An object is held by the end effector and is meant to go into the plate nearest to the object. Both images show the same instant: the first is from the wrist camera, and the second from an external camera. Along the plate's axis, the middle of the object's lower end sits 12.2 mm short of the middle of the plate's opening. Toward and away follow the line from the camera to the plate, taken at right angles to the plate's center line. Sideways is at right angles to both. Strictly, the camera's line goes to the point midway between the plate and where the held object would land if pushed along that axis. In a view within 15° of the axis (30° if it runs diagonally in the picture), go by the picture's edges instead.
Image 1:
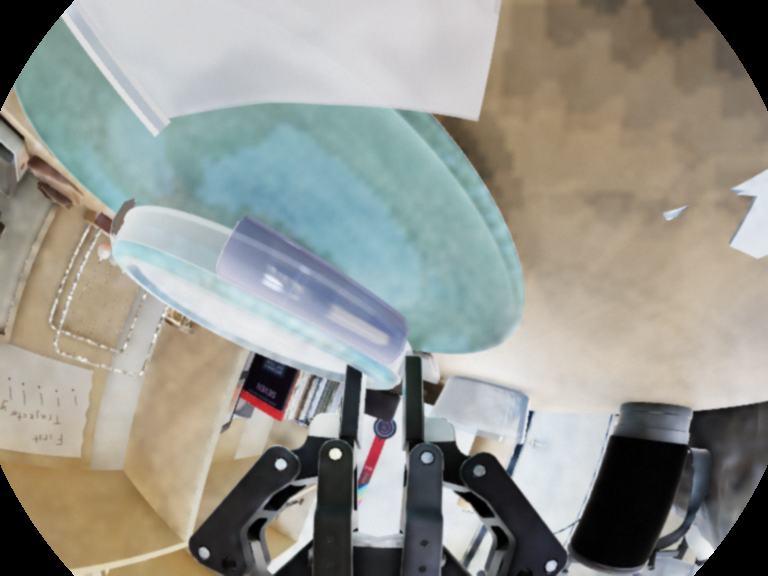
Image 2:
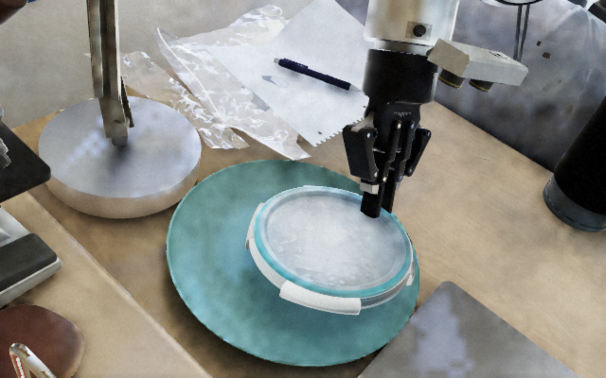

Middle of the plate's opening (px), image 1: [223, 253]
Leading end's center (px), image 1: [259, 301]
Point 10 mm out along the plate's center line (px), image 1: [214, 270]
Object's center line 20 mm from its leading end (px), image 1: [244, 334]
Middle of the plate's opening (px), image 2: [298, 247]
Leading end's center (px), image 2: [328, 249]
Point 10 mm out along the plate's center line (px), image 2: [300, 241]
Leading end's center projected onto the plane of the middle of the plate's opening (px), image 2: [326, 256]
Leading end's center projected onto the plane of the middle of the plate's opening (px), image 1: [269, 280]
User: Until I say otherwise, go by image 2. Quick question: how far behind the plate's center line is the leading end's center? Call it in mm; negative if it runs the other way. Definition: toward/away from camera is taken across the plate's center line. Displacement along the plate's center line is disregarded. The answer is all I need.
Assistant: -0.4
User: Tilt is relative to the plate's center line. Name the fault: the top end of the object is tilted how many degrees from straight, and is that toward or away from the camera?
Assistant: 7 degrees away from the camera
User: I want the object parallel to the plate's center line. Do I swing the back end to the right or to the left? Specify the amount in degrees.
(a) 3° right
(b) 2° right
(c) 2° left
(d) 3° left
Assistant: a
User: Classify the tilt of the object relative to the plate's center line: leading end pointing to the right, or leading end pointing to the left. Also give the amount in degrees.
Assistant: Right, 3°
